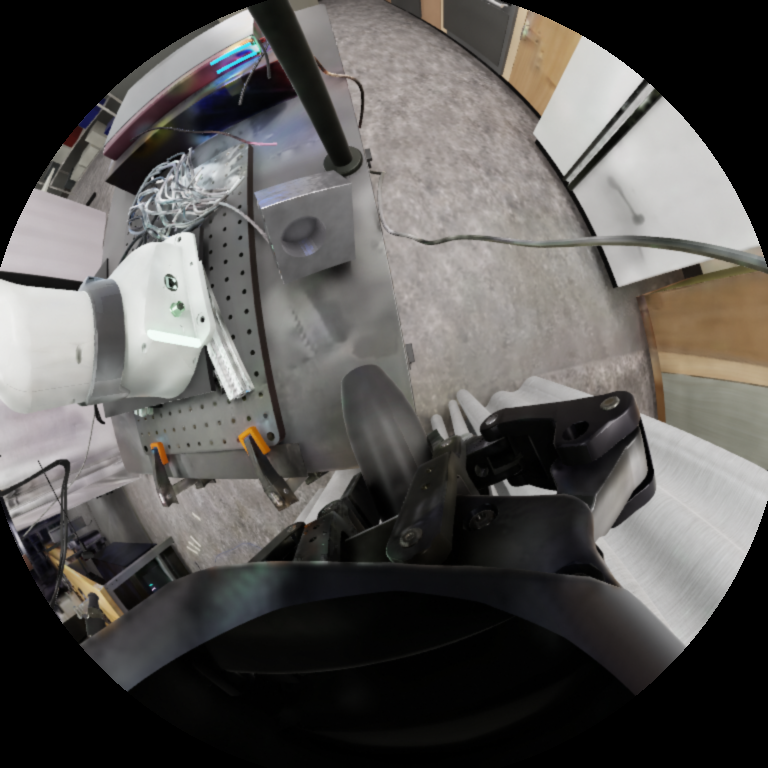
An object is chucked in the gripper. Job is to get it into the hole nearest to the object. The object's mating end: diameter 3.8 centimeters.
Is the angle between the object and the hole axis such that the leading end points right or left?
right

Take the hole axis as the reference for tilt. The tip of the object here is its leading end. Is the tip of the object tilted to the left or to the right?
The tip is tilted to the right.

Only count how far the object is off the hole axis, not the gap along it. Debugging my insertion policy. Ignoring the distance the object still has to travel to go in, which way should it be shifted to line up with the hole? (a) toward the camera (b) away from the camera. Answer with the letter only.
a

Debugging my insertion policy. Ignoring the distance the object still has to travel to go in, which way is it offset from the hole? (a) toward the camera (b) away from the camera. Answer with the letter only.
b
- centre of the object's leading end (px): [360, 375]
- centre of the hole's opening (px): [304, 237]
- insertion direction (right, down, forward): [-0.47, -0.79, 0.39]
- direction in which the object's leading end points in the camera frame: [-0.38, -0.83, 0.41]
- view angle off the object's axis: 63°
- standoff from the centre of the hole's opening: 145.8 mm
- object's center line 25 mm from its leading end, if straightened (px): [380, 411]
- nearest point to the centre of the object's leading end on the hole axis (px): [379, 360]
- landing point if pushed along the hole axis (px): [292, 248]
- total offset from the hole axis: 14.6 mm
